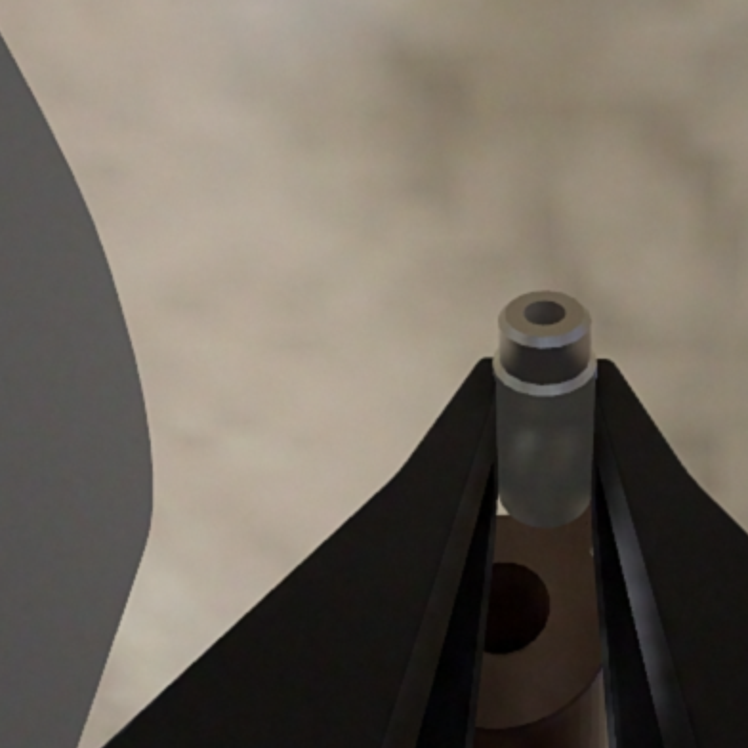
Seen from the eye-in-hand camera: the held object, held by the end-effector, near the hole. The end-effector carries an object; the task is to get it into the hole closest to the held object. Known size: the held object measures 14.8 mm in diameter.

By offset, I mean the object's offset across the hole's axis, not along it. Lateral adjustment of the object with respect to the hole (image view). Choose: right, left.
Left
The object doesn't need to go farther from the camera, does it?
Yes, it does.
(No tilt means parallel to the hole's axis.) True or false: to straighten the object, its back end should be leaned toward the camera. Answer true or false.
false
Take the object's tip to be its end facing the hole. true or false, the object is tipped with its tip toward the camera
false
